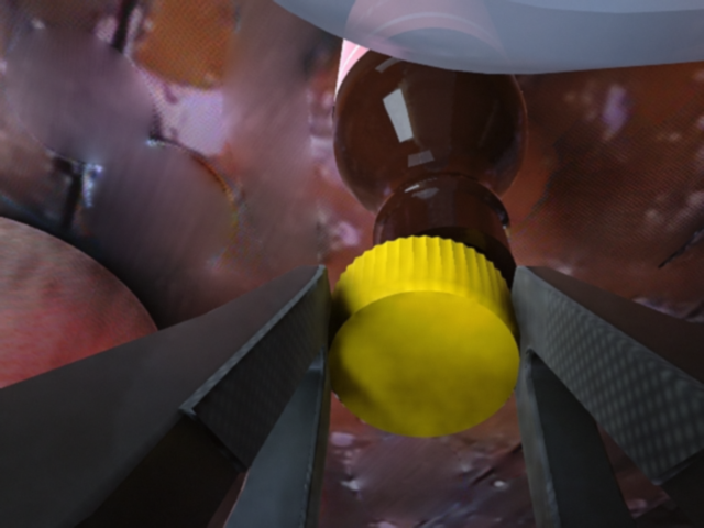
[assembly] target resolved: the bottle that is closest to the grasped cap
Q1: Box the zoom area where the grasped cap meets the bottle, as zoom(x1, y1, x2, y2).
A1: zoom(340, 180, 680, 520)
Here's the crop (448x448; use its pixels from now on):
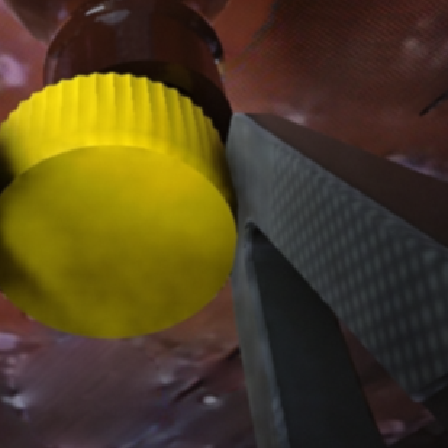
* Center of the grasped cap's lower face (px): [105, 177]
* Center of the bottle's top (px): [140, 134]
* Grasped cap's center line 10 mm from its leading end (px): [107, 227]
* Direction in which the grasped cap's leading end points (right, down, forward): [0.07, -0.52, 0.85]
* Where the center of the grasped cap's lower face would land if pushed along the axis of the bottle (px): [102, 135]
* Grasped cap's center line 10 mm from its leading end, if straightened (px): [109, 236]
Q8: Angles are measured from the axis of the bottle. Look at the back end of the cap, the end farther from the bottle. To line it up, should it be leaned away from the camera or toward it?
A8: Away
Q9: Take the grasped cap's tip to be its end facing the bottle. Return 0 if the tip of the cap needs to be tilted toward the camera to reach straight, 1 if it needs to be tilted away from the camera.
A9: 0
